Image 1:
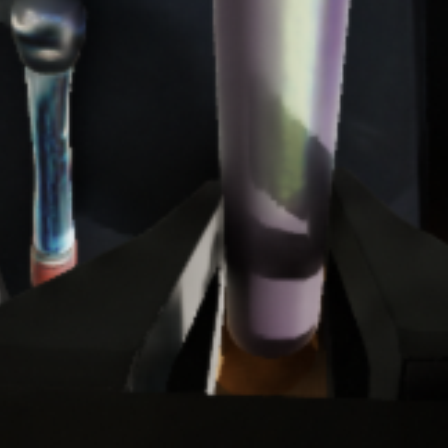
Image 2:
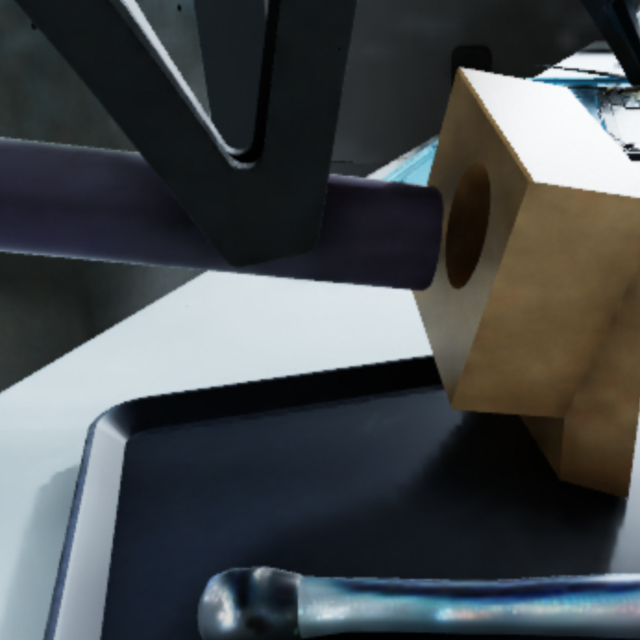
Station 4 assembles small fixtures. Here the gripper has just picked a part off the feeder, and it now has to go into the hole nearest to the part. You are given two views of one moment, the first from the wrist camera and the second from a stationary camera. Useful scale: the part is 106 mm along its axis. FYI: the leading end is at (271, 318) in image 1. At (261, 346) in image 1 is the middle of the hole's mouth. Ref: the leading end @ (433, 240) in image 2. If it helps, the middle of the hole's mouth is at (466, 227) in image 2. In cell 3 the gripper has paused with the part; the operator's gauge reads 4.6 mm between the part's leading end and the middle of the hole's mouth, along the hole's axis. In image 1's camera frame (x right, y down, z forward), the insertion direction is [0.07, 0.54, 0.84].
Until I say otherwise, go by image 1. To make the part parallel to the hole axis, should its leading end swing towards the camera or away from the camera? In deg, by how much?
2° away
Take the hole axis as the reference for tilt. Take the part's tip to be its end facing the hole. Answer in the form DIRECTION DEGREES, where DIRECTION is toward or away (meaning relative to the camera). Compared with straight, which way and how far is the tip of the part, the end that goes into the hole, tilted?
toward 2
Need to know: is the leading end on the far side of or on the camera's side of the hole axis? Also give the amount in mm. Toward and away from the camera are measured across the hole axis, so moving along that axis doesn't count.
2.7 mm to the far side
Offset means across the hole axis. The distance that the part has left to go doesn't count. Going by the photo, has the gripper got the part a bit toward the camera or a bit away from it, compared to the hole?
A bit away from the camera, 2.7 mm.
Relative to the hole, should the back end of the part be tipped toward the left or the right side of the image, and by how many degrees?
Toward the left side, 7 degrees
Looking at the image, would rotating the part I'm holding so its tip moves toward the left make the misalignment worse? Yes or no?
Yes
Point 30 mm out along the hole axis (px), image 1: (240, 262)
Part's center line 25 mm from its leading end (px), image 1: (273, 238)
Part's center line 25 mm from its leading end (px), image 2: (287, 226)
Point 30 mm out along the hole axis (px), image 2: (291, 204)
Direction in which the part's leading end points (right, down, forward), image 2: [0.99, 0.06, 0.13]
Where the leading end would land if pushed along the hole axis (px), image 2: (458, 243)
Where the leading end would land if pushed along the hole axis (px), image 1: (273, 330)
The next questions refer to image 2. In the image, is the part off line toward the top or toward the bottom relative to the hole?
Toward the bottom
